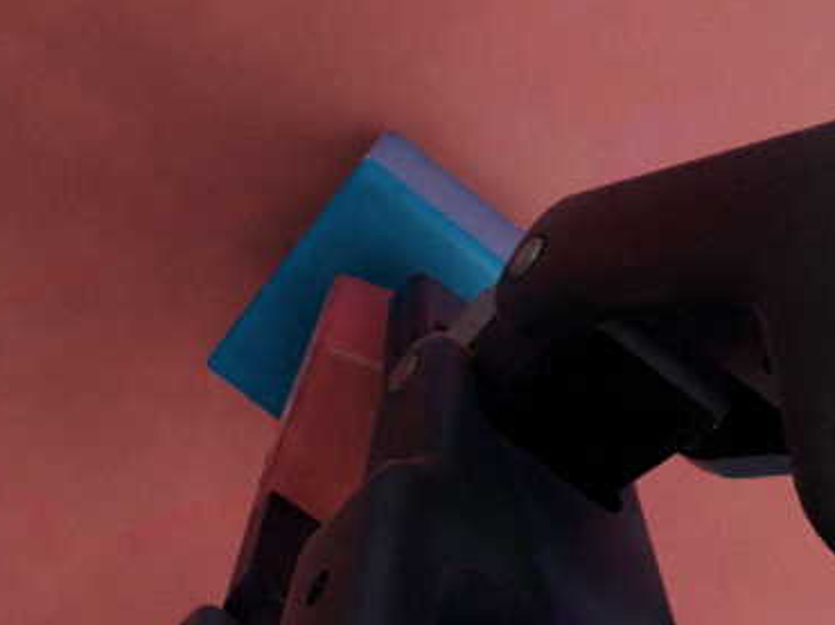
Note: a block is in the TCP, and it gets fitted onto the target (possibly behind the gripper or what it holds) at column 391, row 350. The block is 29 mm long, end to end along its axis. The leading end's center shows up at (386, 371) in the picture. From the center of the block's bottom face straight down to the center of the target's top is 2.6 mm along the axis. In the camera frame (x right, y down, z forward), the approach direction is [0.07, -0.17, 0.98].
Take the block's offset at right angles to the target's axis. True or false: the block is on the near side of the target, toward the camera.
False

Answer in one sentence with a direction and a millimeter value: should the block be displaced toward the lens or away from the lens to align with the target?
It should be displaced 2.8 mm toward the lens.

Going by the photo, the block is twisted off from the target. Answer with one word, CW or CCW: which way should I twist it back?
CW
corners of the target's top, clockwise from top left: (364, 157), (590, 332), (415, 528), (201, 367)
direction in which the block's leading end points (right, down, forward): [-0.01, -0.19, 0.98]
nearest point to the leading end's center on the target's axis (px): (389, 356)
